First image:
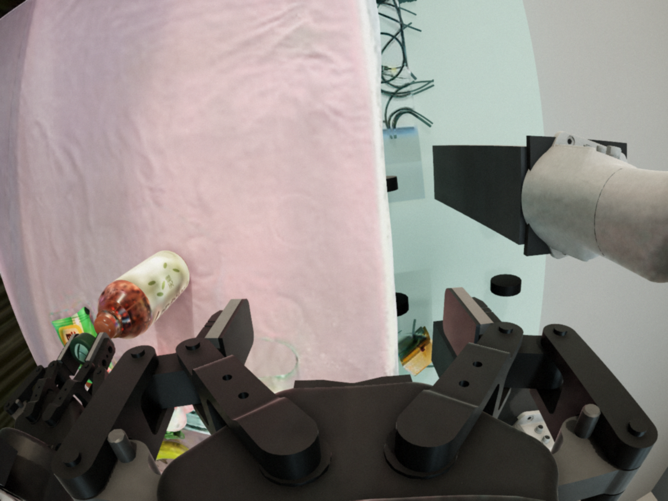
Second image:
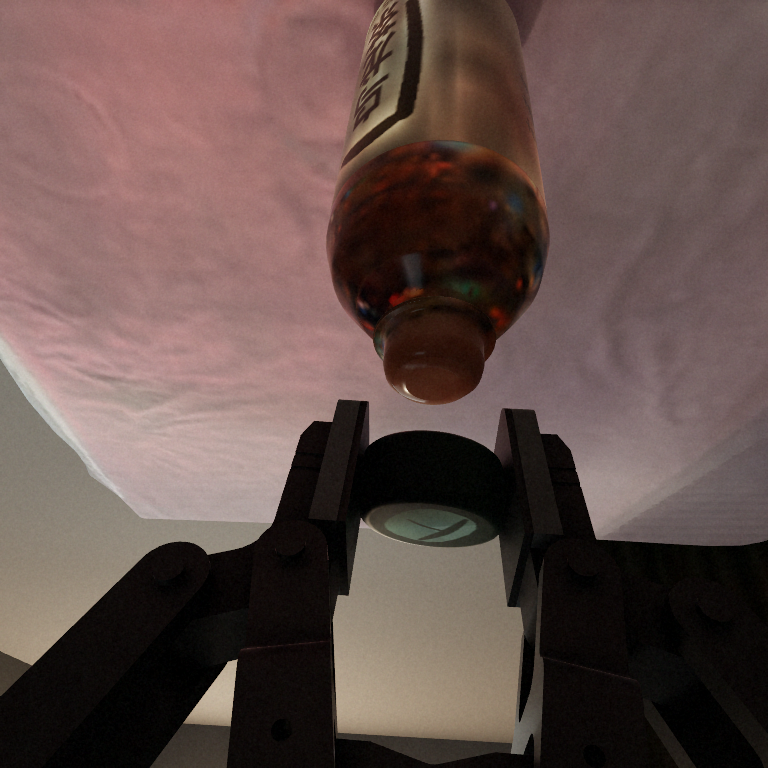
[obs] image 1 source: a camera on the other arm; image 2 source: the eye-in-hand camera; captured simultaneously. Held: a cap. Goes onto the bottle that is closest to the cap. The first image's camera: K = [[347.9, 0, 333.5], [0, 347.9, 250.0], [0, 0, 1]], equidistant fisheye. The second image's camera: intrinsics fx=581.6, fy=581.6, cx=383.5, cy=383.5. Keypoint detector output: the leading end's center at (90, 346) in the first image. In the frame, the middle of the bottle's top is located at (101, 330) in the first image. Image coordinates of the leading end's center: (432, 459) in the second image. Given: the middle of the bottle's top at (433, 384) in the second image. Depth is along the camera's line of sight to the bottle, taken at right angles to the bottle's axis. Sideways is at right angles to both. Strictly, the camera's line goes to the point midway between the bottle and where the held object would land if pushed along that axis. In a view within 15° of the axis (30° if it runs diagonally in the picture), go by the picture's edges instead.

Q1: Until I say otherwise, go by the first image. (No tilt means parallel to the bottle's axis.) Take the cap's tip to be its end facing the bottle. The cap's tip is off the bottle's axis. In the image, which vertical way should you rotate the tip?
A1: Up

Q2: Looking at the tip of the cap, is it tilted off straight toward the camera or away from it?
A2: Away

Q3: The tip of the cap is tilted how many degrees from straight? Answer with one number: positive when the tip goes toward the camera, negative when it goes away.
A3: -3.6°

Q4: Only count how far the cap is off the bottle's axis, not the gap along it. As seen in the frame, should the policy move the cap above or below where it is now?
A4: Above

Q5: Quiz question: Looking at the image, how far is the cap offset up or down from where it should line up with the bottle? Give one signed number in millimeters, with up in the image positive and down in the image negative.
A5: -3.9 mm
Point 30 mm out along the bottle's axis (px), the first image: (85, 345)
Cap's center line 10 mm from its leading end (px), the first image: (85, 350)
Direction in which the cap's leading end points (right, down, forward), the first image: [-0.03, -0.21, 0.98]
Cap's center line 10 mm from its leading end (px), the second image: (430, 501)
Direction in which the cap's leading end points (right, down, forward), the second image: [0.09, -0.84, 0.54]
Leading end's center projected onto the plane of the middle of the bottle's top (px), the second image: (432, 374)
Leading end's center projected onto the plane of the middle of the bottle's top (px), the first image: (103, 334)

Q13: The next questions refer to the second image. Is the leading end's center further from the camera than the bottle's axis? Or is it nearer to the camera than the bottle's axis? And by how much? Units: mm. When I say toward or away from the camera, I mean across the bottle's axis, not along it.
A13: 4.1 mm nearer

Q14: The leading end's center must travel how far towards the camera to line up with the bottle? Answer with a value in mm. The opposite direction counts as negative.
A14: -4.1

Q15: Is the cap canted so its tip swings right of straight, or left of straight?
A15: Right

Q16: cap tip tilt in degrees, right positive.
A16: 2.1
